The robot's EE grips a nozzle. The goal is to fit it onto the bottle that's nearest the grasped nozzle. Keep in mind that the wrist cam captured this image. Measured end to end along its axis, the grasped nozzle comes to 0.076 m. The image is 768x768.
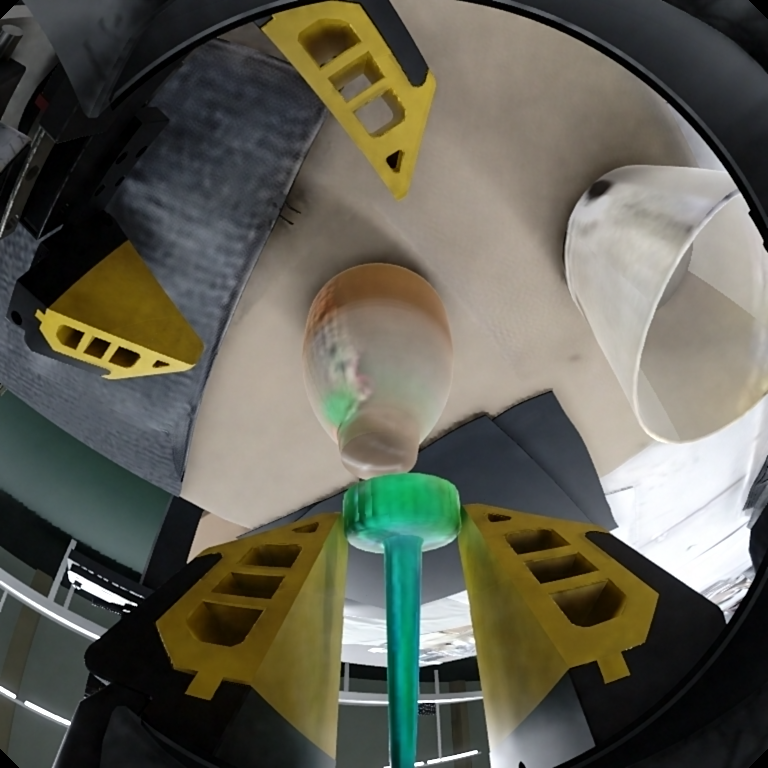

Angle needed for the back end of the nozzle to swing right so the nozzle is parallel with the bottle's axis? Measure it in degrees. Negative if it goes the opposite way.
-0.6
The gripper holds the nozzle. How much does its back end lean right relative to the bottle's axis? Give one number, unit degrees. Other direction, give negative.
0.6
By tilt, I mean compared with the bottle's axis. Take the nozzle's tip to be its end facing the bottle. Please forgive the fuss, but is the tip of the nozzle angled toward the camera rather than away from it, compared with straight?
Yes
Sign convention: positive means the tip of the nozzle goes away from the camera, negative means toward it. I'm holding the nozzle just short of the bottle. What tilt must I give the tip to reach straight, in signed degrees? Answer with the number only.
9.6
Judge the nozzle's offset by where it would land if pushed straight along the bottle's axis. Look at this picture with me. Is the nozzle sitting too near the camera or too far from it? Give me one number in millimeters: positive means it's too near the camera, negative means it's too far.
+2 mm
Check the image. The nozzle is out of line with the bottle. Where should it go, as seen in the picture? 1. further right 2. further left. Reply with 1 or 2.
2
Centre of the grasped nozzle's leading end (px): (400, 497)
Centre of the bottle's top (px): (378, 458)
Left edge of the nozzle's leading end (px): (343, 499)
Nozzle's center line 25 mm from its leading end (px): (404, 585)
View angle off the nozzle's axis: 65.7°
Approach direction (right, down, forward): [-0.01, -0.62, 0.79]
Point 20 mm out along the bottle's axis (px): (378, 512)
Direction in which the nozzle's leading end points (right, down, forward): [-0.02, -0.74, 0.67]
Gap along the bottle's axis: 17 mm
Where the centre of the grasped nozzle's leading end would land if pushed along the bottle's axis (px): (398, 453)
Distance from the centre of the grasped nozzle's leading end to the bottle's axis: 7 mm
